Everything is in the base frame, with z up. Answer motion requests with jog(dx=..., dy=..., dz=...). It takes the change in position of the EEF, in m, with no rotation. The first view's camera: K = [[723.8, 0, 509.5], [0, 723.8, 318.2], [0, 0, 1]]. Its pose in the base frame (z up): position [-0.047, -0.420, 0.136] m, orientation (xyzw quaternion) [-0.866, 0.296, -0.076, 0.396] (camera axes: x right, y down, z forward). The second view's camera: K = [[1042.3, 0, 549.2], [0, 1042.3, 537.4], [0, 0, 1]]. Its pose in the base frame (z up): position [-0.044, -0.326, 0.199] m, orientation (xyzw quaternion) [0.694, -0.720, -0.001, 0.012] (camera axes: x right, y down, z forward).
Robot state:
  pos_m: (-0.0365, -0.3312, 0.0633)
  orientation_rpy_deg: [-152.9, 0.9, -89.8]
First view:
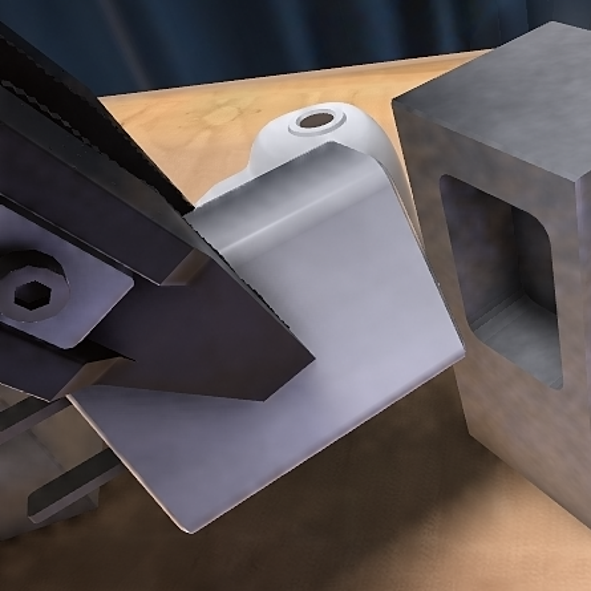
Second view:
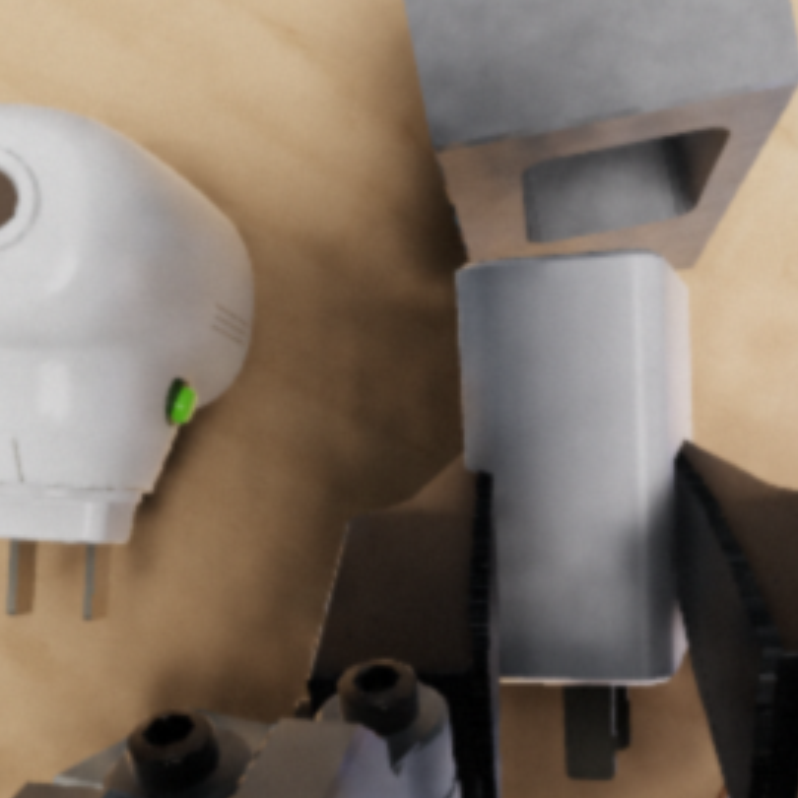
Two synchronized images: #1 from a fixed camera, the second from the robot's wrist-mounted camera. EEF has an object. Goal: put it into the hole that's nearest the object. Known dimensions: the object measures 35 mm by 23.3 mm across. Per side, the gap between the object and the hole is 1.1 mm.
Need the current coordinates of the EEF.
(-0.0365, -0.3312, 0.0633)

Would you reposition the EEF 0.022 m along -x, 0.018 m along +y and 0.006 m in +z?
jog(dx=-0.0220, dy=0.0180, dz=0.0060)

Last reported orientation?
[-152.9, 0.9, -89.8]
